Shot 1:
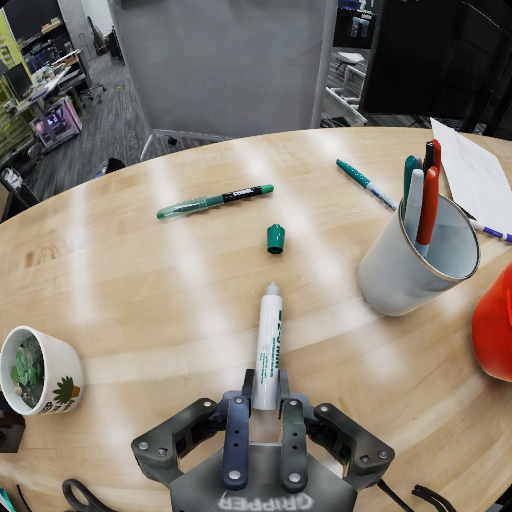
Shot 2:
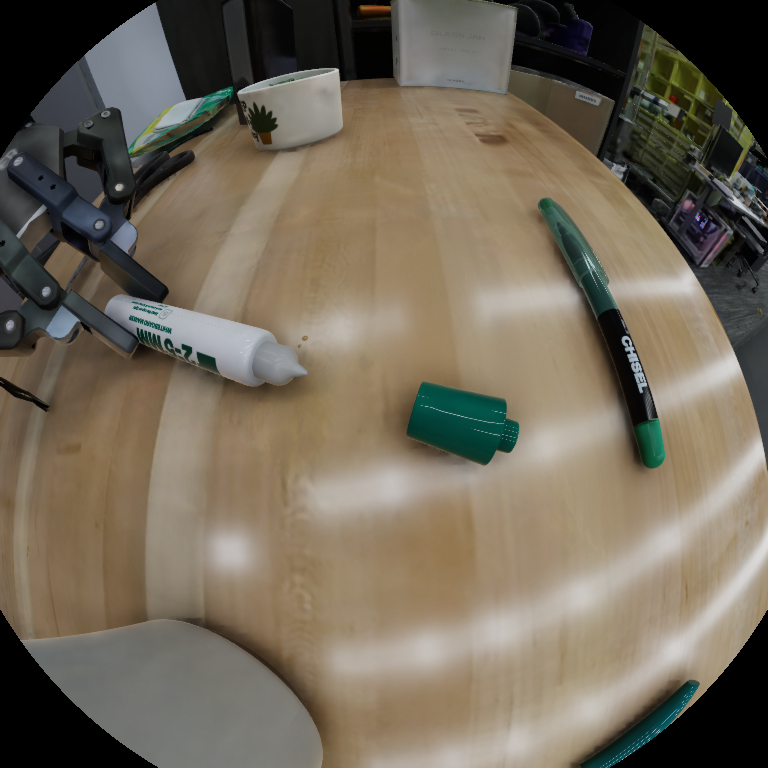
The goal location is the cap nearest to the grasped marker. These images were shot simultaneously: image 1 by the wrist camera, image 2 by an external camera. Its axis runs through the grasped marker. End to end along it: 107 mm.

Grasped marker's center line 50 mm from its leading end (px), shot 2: (188, 336)
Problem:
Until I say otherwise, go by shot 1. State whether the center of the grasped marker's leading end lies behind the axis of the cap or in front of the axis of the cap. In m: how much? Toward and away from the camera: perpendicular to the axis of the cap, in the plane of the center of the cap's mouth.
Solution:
In front, 0.001 m
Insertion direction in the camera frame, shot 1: [0.08, -0.88, 0.46]
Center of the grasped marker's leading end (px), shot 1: (273, 281)
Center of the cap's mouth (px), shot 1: (275, 250)
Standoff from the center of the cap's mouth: 0.031 m
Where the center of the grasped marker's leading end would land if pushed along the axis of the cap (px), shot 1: (274, 249)
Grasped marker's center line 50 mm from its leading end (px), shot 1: (269, 338)
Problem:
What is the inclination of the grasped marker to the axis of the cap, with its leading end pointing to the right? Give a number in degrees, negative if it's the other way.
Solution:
0
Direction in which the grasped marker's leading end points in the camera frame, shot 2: [0.95, 0.28, -0.17]
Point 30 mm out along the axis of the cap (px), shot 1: (273, 280)
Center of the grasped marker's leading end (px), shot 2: (307, 373)
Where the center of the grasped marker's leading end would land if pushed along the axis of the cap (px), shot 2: (415, 406)
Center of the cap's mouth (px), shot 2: (414, 408)
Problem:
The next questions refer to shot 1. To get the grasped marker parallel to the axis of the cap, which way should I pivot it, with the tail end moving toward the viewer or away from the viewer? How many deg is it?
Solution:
0°
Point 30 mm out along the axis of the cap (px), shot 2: (310, 377)
